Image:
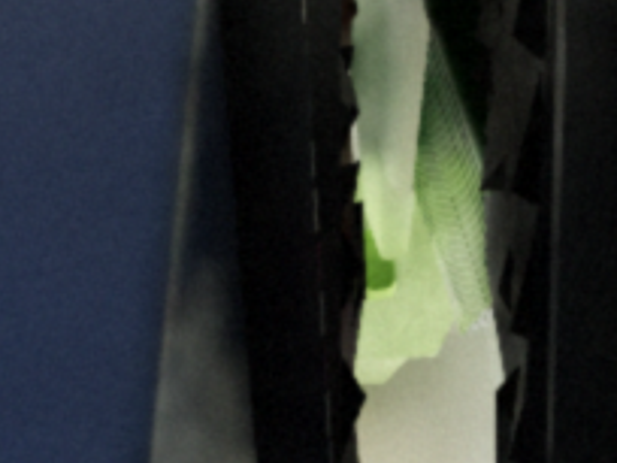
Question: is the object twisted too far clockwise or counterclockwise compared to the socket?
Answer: counterclockwise
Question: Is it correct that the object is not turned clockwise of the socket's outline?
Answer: Yes
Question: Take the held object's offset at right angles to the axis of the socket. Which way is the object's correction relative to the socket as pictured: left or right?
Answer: Left
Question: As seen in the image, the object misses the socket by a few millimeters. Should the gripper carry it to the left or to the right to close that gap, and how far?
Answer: To the left, 2 mm
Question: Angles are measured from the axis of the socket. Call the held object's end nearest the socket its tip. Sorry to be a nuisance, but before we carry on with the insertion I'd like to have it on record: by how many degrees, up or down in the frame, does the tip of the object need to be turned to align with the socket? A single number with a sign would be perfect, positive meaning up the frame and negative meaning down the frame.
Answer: +9°
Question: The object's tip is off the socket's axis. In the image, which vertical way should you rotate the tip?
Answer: Up
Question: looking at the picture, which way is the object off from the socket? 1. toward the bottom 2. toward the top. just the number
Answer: 2
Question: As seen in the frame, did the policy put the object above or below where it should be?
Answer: Above
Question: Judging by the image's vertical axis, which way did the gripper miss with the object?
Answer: Up
